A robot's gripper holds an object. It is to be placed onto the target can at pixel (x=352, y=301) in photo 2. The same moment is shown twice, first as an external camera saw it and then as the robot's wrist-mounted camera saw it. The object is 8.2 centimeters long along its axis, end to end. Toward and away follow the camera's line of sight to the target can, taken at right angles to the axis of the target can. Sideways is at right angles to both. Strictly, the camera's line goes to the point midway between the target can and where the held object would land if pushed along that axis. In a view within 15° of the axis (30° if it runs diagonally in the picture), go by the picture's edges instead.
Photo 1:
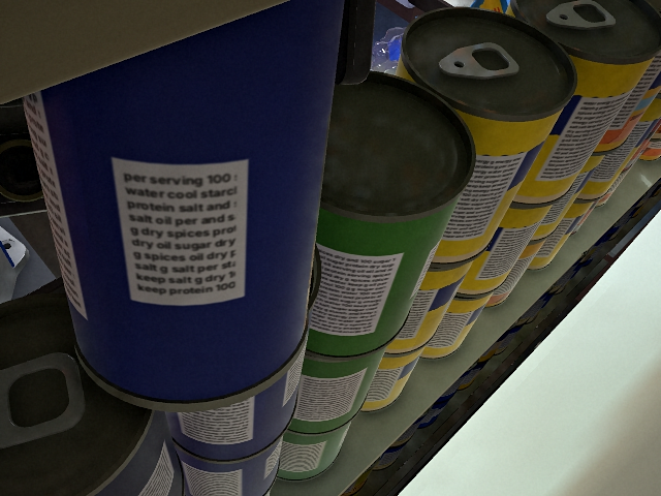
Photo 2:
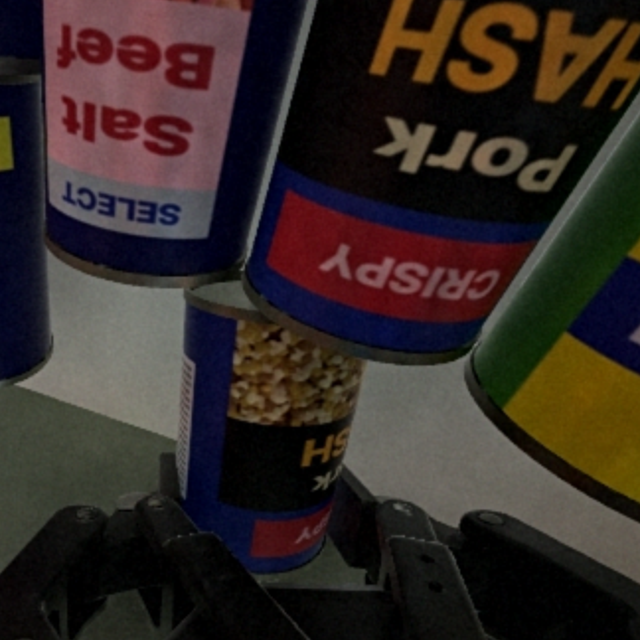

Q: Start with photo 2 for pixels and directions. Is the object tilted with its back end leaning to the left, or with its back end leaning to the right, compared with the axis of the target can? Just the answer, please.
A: right
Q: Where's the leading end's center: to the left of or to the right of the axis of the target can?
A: left
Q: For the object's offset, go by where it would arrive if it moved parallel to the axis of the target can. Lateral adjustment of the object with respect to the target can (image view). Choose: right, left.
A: Right
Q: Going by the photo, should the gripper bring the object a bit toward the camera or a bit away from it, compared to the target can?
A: A bit toward the camera, 11.9 mm.
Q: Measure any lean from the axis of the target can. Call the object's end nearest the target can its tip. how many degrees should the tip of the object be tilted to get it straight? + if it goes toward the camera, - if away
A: +11°
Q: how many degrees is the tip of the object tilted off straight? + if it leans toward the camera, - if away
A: -11°
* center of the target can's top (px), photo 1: x=223, y=263
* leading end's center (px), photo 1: x=195, y=317
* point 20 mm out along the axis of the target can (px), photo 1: x=222, y=214
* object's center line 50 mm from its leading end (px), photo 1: x=187, y=122
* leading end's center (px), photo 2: x=280, y=288
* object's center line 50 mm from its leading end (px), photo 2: x=257, y=444
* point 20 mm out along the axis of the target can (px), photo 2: x=323, y=369
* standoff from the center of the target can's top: 6.5 mm
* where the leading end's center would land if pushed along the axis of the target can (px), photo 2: x=287, y=265
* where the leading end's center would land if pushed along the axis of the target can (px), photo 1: x=197, y=331
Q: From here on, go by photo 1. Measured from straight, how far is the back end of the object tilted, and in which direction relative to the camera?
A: 14°, away from the camera
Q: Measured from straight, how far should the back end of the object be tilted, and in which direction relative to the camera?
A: 14°, toward the camera
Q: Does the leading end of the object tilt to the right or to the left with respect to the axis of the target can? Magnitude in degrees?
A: left, 1°
